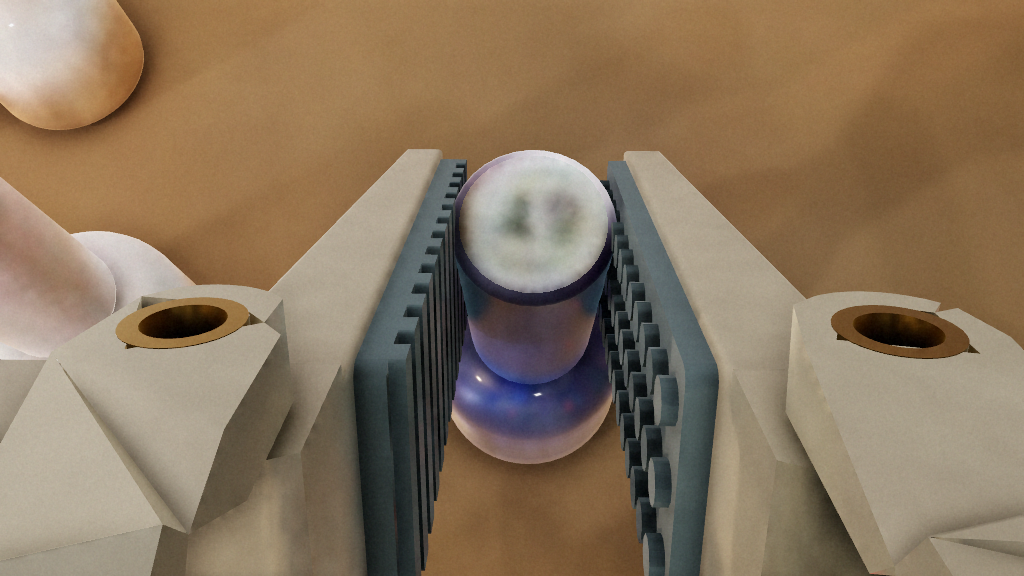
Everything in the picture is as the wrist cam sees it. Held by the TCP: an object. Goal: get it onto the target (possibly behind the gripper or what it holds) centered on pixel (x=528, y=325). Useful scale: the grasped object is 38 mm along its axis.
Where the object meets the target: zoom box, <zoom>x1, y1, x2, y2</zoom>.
<zoom>320, 130, 650, 460</zoom>
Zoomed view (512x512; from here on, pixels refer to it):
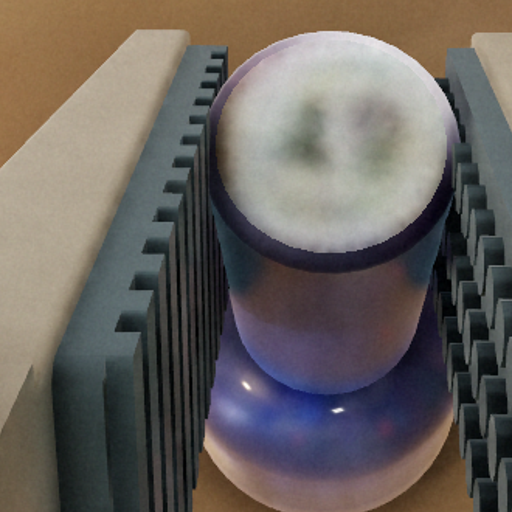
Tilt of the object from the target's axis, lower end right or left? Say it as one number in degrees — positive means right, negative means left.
0
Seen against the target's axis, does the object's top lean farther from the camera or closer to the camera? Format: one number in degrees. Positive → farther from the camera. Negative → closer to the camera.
-1
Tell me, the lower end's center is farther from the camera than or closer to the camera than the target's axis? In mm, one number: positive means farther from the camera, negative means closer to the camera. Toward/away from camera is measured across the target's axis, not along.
-0.5
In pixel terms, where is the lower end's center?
(326, 306)
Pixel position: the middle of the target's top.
(323, 304)
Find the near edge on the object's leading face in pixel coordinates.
(326, 397)
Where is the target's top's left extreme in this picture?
(223, 303)
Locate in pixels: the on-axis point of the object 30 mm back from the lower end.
(329, 186)
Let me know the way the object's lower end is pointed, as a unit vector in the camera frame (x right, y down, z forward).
[0.01, 0.32, 0.95]
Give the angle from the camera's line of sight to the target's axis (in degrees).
17°
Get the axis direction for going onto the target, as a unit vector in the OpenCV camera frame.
[0.02, 0.34, 0.94]
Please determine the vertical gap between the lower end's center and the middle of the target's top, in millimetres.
0.9 mm
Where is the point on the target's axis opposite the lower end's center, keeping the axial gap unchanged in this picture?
(323, 301)
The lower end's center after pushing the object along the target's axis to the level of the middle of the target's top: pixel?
(326, 309)
